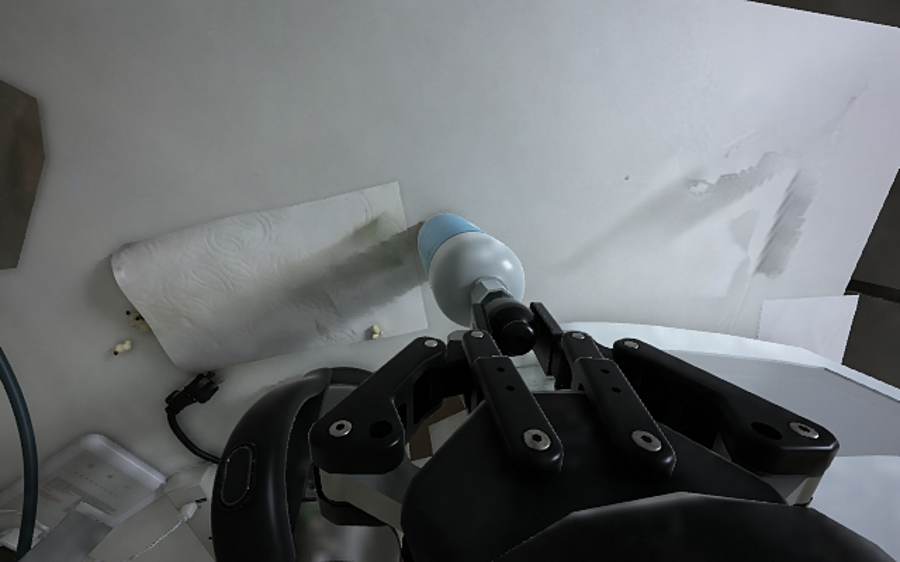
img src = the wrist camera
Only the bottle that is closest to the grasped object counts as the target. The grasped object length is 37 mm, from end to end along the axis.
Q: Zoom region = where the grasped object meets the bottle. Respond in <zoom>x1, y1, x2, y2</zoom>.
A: <zoom>420, 250, 570, 400</zoom>
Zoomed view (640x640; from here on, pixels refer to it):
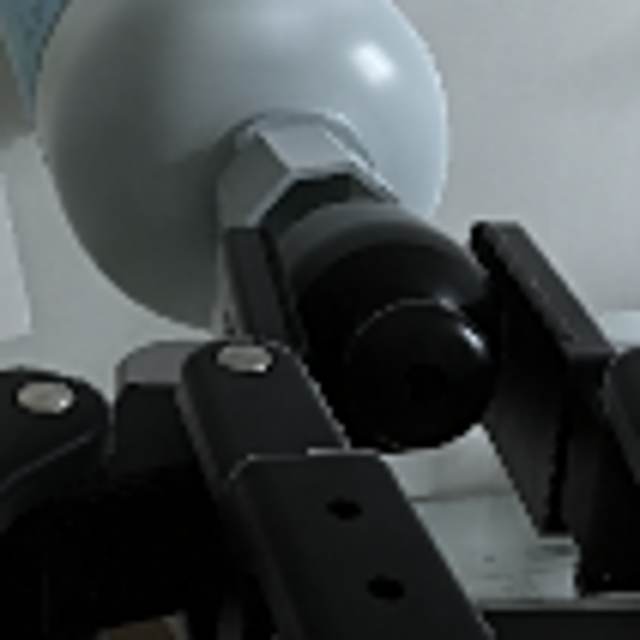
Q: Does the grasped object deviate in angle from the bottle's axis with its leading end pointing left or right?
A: Right
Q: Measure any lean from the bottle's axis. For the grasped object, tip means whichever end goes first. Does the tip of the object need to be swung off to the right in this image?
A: No.
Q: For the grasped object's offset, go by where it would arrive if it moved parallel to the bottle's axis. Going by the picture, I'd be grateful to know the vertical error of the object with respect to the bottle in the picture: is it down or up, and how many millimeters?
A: Down, 6.3 mm
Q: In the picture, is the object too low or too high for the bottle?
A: It's too low in the picture.
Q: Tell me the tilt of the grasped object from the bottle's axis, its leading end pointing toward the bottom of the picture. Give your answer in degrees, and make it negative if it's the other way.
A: 13
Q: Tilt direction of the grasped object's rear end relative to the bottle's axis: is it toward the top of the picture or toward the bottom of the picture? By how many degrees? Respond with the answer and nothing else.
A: Up, 13 degrees
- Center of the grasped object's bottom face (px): [358, 303]
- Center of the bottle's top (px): [324, 239]
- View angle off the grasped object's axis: 17 degrees
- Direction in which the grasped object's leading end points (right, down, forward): [-0.02, -0.10, 1.00]
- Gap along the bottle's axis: 7.3 mm
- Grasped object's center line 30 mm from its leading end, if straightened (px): [448, 421]
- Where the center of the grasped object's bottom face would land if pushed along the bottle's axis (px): [340, 280]
